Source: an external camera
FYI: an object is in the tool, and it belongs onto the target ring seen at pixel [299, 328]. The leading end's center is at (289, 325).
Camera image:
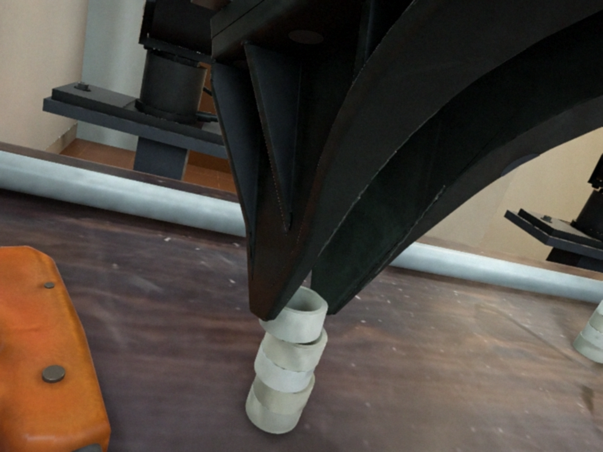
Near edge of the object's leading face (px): (283, 341)
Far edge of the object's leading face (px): (295, 311)
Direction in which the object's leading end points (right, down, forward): [-0.24, 0.93, 0.28]
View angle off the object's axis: 60.8°
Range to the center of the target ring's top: 15.3 cm
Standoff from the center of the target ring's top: 3.4 mm
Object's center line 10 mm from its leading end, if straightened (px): (298, 300)
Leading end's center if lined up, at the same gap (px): (302, 320)
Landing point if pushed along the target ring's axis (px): (286, 333)
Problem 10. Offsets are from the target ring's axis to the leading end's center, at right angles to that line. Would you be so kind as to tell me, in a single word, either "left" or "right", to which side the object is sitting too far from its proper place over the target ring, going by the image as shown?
left
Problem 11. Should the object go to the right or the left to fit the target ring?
It should go to the right.
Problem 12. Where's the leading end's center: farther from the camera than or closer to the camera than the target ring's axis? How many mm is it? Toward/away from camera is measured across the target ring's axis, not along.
5.3 mm closer
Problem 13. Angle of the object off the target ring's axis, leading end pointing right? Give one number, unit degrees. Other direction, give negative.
4.4
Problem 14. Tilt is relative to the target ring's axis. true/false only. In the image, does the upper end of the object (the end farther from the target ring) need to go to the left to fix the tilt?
false
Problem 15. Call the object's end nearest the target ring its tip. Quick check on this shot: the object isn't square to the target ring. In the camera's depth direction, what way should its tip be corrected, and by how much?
Away from the camera, 4.2°
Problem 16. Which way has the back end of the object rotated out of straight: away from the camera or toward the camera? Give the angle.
Away from the camera, 4.2°
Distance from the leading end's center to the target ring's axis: 6.3 mm
